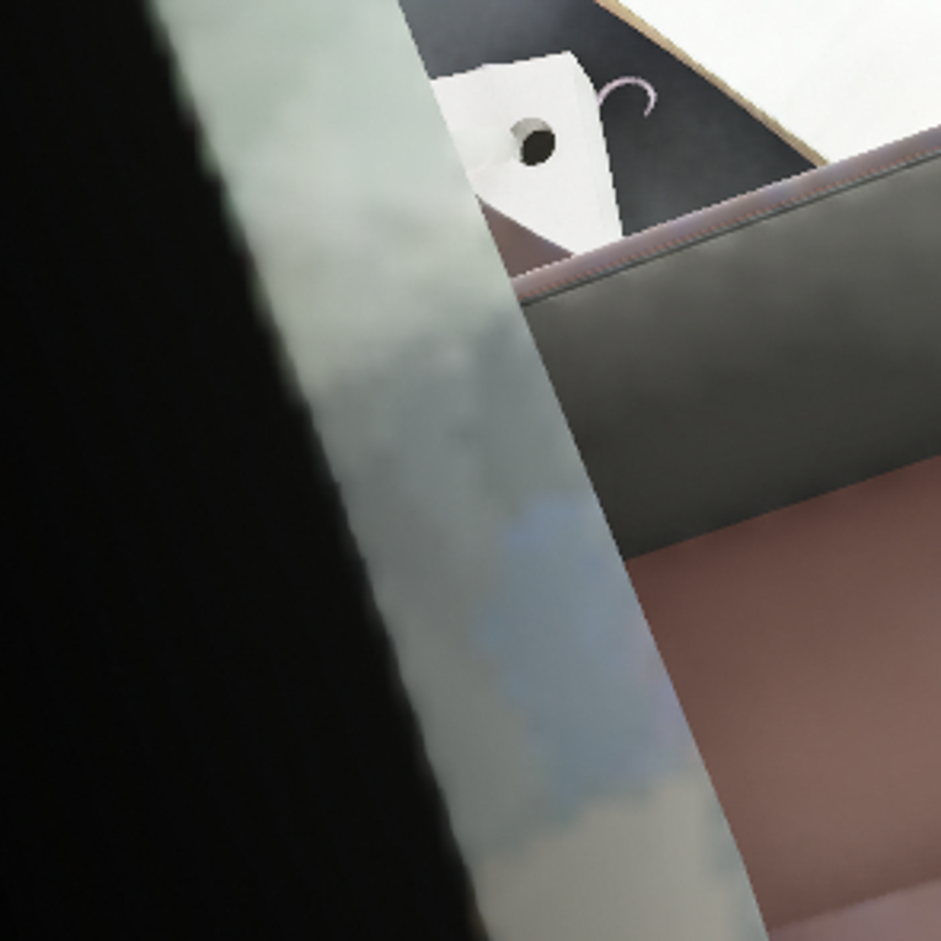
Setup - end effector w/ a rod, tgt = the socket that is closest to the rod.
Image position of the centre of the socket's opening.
(531, 141)

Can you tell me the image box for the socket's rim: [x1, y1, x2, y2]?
[507, 116, 555, 165]

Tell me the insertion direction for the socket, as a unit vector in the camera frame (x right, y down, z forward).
[0.24, 0.09, 0.97]

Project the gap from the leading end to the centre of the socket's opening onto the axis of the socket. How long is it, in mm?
Hard to tell from nearly end-on: probably 0 to 22 mm. A side view would settle it.

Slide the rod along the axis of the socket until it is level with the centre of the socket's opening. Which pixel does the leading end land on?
(497, 146)

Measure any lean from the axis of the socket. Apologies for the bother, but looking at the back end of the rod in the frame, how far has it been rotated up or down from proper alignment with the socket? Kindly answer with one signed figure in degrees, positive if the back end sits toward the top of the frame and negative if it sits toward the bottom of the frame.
-6°

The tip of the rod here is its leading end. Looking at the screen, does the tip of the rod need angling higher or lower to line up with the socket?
Lower

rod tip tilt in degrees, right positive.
-2
